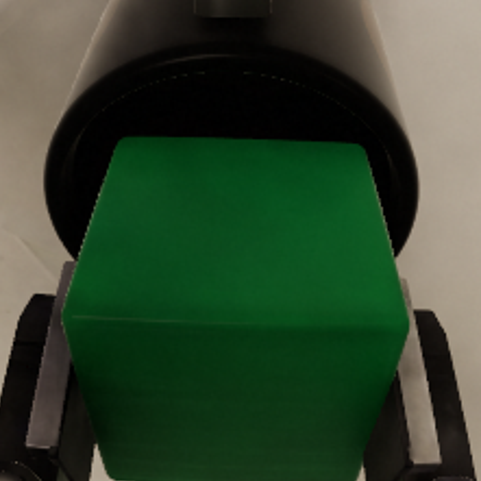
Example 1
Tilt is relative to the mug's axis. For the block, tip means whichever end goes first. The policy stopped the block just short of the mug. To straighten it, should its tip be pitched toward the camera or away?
Its tip should be pitched toward the camera.
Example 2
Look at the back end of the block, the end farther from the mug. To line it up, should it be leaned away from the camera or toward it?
Away
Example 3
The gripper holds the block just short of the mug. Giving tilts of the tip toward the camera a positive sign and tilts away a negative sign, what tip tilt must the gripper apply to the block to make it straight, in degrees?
+7°
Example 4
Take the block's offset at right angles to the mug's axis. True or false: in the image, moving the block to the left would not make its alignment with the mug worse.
True
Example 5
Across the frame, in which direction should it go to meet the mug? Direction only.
left
